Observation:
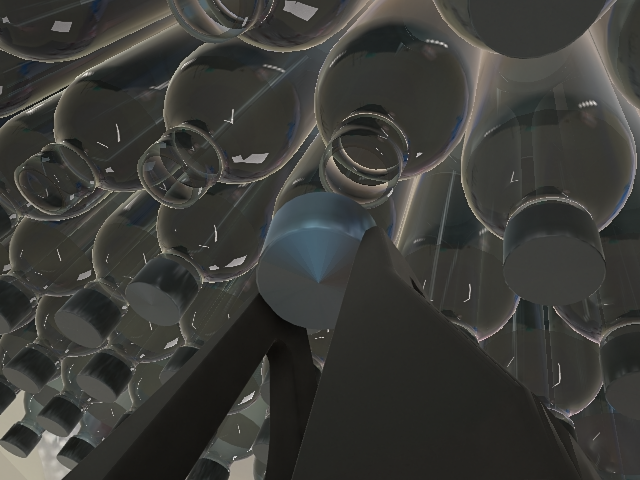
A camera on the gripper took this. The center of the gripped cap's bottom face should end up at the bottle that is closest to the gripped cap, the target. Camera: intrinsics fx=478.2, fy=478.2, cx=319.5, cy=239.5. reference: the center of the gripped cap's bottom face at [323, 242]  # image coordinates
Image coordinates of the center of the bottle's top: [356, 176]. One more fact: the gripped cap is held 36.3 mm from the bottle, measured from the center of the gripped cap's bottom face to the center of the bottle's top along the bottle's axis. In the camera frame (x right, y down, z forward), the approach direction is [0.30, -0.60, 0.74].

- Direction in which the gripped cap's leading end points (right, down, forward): [0.07, -0.51, 0.85]
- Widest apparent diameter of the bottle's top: 79 px
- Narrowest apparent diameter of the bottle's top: 67 px
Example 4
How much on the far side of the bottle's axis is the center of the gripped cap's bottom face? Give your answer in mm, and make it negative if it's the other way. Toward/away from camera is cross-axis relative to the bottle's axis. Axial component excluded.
-2.3
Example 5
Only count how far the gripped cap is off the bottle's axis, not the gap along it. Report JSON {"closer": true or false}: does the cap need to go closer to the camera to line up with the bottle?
{"closer": false}
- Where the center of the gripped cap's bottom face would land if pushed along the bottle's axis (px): [358, 170]
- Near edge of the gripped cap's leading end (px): [343, 195]
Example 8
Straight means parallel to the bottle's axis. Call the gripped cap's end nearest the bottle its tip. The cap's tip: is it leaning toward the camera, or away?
away
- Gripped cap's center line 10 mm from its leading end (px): [320, 265]
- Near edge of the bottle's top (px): [371, 144]
